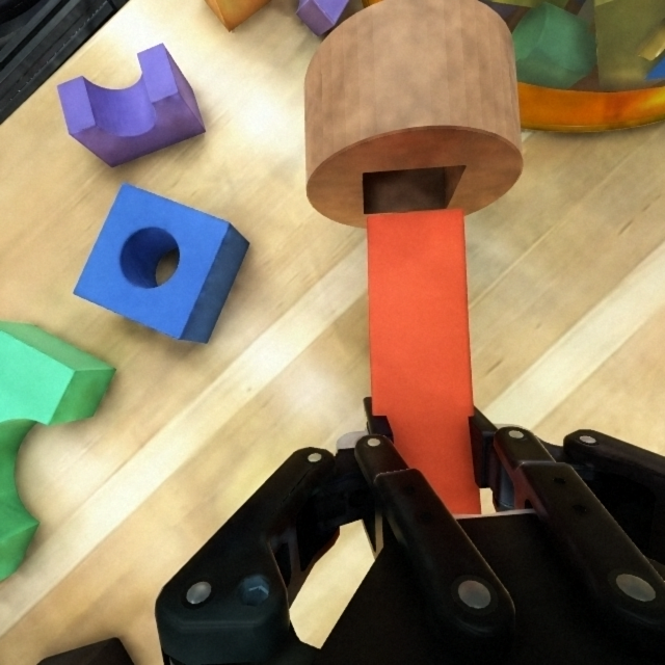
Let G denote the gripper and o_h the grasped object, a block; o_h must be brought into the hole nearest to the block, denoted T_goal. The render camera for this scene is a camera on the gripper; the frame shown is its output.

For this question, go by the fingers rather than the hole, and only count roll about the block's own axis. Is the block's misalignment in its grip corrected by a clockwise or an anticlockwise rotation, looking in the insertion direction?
Clockwise
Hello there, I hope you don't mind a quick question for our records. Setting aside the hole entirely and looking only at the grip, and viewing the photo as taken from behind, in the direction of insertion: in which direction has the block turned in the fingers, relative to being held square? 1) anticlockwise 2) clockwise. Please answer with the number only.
1
